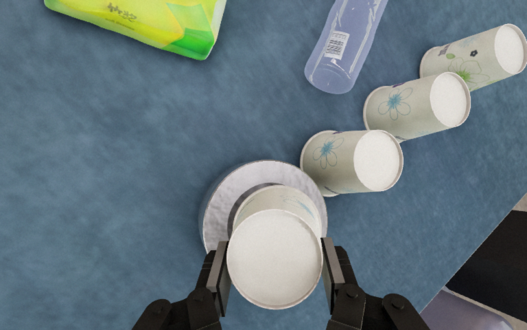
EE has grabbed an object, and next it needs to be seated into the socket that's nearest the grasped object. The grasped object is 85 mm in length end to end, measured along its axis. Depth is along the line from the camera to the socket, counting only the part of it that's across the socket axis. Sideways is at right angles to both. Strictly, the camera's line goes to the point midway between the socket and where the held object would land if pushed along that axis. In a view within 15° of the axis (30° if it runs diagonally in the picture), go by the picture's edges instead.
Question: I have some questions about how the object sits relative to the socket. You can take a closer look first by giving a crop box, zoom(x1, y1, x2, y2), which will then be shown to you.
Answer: zoom(200, 80, 450, 330)
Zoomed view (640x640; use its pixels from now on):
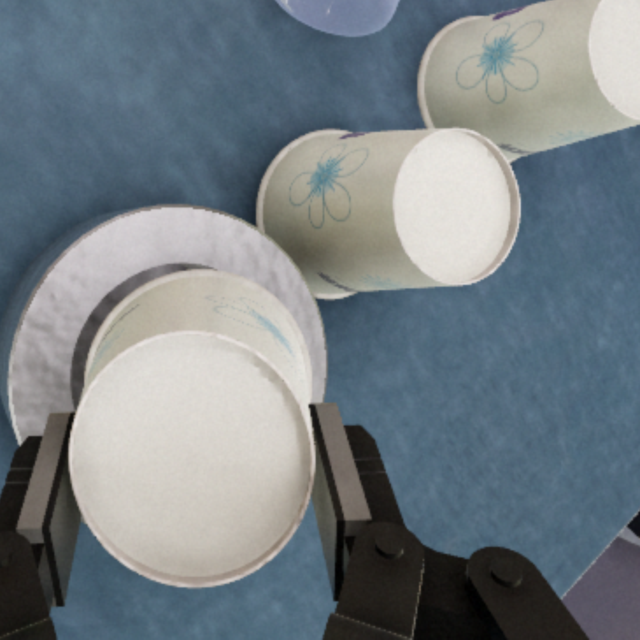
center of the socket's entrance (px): (179, 372)
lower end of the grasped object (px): (200, 386)
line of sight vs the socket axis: 21.5°
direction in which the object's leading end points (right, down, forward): [0.06, 0.05, 1.00]
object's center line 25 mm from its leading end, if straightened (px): (230, 402)
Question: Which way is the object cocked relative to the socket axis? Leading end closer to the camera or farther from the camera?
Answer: farther
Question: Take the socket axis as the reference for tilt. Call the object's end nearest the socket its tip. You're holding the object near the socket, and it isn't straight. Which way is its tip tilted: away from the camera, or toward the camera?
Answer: away
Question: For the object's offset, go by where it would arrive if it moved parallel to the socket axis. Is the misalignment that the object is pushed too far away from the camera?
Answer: Yes
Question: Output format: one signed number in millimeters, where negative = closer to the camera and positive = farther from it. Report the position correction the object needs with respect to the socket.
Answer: -1.6
